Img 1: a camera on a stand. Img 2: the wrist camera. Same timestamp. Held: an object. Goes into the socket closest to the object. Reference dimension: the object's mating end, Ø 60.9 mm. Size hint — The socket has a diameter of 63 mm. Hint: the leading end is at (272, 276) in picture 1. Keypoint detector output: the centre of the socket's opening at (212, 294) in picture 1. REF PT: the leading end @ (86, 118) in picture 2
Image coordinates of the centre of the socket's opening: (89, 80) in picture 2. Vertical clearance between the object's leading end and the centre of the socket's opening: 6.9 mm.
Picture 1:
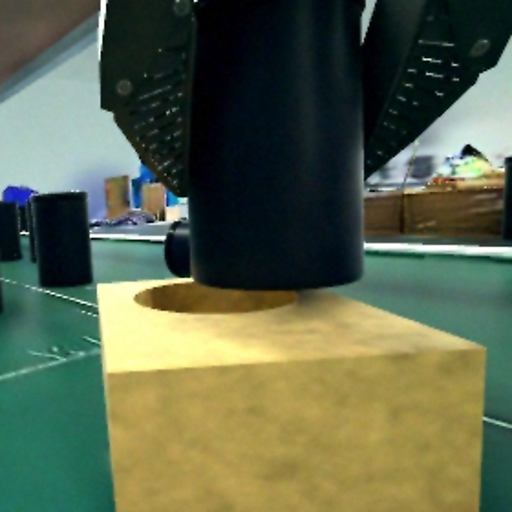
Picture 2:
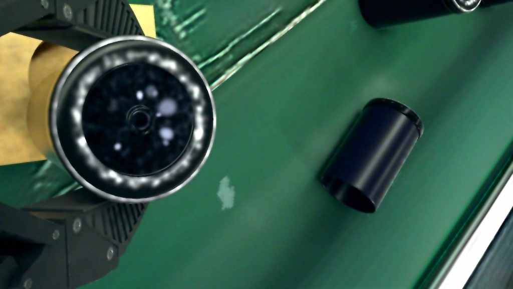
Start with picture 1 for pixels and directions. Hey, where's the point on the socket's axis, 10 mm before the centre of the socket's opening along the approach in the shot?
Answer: (211, 270)

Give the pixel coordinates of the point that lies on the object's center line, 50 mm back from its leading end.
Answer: (267, 145)

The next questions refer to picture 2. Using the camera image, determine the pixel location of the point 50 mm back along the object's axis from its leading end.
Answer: (109, 119)

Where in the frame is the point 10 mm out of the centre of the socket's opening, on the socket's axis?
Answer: (92, 79)

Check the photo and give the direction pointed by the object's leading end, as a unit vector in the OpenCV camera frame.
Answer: [-0.57, -0.06, 0.82]

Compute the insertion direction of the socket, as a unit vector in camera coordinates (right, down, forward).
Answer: [-0.56, -0.07, 0.83]

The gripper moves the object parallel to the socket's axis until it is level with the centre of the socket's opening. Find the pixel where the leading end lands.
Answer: (84, 118)

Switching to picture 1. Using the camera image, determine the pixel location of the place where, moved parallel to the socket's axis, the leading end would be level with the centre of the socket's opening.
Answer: (272, 293)

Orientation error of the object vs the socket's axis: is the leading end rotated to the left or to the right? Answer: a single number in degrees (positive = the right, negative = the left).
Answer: 1

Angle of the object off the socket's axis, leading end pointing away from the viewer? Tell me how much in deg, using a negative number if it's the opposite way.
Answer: -1

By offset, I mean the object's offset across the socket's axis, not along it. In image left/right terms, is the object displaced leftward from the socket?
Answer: No

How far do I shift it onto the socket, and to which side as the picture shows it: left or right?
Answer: 22.7 mm to the left
